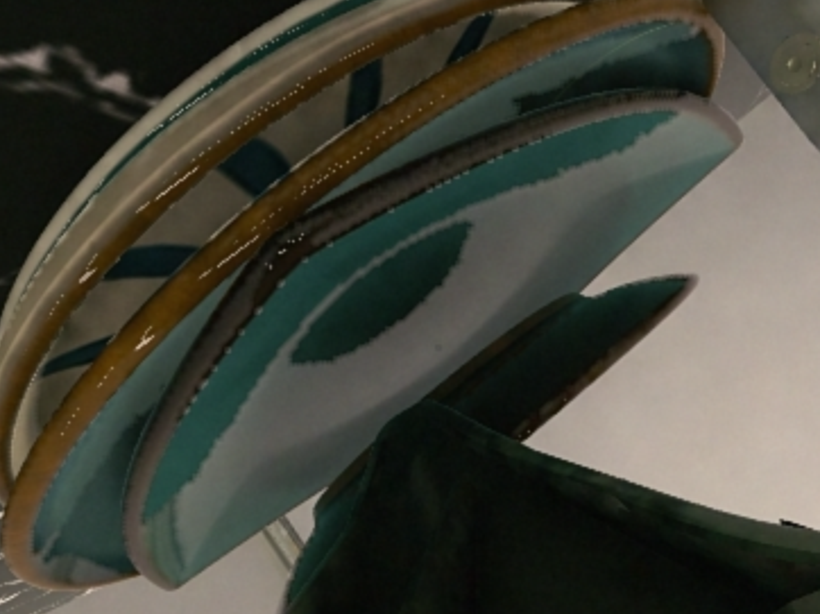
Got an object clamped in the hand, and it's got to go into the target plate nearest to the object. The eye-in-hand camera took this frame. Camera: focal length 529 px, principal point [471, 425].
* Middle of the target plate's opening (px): [457, 339]
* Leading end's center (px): [448, 405]
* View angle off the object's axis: 84 deg
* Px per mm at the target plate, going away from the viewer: 0.7
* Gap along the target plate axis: 14.9 mm
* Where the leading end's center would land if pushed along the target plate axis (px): [422, 368]
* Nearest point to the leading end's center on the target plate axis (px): [484, 377]
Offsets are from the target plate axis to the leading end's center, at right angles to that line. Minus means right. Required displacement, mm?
-14.8 mm
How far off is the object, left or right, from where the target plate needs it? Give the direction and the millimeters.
14.8 mm left
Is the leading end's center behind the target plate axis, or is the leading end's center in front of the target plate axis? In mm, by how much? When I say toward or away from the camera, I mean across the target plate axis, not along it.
Can't tell exactly from this view: probably between 2.0 mm in front and 12.0 mm behind. I'd look again from closer, or from another side.
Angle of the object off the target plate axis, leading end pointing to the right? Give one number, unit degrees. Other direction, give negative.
-5
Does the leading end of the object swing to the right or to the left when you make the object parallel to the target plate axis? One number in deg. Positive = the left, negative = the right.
-5
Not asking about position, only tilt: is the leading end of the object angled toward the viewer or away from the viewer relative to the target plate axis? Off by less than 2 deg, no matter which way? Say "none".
none
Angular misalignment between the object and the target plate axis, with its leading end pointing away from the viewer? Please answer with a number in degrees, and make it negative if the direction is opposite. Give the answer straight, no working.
-1
